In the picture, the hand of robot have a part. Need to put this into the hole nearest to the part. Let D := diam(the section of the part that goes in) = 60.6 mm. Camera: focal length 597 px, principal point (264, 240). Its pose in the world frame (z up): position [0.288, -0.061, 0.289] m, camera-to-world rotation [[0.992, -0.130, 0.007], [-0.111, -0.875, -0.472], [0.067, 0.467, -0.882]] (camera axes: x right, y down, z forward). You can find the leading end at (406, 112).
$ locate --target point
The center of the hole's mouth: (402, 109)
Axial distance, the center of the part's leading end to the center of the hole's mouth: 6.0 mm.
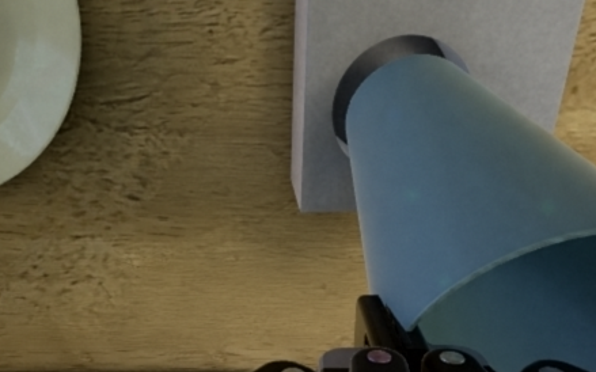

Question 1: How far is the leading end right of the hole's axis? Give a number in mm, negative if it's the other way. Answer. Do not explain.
0

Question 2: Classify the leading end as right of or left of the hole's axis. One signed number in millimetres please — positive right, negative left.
0

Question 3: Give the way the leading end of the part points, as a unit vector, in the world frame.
[-0.02, 0.24, -0.97]

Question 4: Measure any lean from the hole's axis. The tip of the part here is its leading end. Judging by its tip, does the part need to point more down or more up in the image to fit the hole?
down

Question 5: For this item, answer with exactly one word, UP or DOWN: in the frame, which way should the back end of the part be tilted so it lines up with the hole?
UP

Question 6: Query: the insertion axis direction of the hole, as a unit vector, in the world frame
[0.00, 0.00, -1.00]
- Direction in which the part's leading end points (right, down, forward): [-0.12, -0.66, 0.74]
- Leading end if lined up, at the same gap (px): (406, 113)
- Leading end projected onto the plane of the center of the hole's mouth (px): (402, 108)
